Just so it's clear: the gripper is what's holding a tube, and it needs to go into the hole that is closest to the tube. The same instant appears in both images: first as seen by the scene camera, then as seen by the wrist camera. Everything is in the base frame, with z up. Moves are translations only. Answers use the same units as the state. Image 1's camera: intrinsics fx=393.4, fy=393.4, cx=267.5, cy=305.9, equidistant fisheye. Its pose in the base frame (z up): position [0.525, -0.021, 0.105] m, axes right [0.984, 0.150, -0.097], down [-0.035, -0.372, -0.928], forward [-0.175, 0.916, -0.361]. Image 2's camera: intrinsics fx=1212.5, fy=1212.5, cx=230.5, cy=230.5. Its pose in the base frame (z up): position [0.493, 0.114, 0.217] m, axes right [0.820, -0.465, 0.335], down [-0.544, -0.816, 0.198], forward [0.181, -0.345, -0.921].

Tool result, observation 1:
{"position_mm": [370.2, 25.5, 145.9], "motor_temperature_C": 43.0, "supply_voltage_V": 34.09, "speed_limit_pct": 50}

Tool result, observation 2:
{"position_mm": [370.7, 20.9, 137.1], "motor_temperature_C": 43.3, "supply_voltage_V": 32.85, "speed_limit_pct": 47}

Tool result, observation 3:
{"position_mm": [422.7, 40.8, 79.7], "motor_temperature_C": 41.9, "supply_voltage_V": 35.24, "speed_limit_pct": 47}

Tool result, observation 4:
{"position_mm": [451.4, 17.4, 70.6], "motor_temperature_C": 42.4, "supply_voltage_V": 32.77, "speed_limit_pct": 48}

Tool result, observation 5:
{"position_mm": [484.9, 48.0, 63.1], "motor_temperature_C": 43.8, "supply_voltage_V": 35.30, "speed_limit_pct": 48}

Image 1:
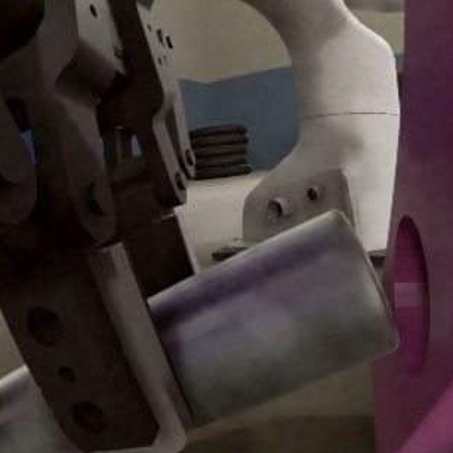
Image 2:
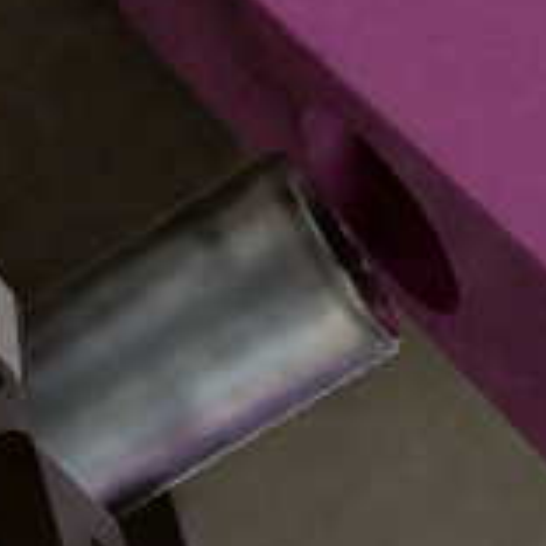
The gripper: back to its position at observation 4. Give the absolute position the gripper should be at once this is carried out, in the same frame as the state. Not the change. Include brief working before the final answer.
Now at [484.9, 48.0, 63.1]
Move by [-33.5, -30.6, 7.5]
x: 484.9 - 33.5 = 451.4
y: 48.0 - 30.6 = 17.4
z: 63.1 + 7.5 = 70.6
Answer: [451.4, 17.4, 70.6]
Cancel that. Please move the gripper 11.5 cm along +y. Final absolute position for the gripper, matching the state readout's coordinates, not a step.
[484.9, 163.0, 63.1]
